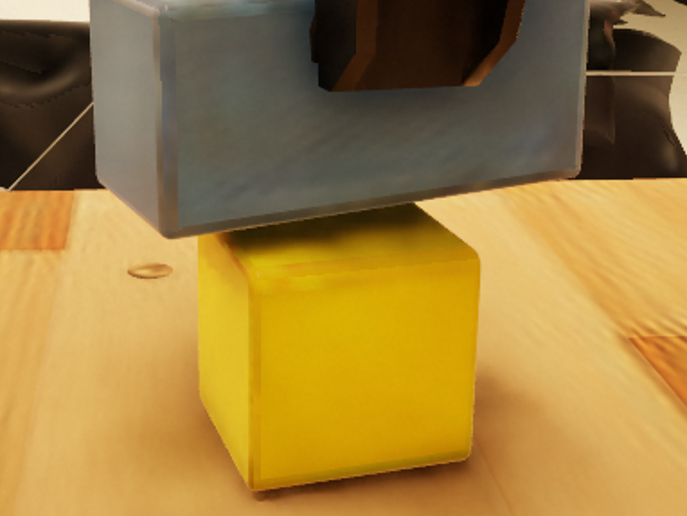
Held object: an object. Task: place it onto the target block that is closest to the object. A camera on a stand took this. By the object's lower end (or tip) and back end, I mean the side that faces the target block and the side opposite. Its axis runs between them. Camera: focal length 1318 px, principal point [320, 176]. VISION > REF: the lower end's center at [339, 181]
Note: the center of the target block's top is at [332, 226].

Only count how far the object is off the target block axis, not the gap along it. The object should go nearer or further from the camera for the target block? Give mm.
Nearer, 8.5 mm.

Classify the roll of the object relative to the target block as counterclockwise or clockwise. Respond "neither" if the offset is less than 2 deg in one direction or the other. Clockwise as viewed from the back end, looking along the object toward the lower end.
counterclockwise

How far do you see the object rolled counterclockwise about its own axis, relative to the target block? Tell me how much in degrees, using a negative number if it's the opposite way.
8

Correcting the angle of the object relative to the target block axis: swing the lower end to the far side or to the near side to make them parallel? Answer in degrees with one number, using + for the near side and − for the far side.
0

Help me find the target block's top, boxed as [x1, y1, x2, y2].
[193, 186, 486, 274]

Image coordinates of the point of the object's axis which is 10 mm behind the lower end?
[339, 110]

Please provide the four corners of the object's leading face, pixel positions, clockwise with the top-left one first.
[93, 183], [471, 133], [585, 179], [164, 245]

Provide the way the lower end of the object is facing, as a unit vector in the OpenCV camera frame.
[0.01, 0.96, 0.28]

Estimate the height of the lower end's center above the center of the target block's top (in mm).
3.6 mm

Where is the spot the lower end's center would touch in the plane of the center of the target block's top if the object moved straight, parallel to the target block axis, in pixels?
[339, 206]

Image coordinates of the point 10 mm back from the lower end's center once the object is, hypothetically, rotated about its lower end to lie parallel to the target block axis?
[341, 110]

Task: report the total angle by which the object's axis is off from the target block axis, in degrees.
1 deg
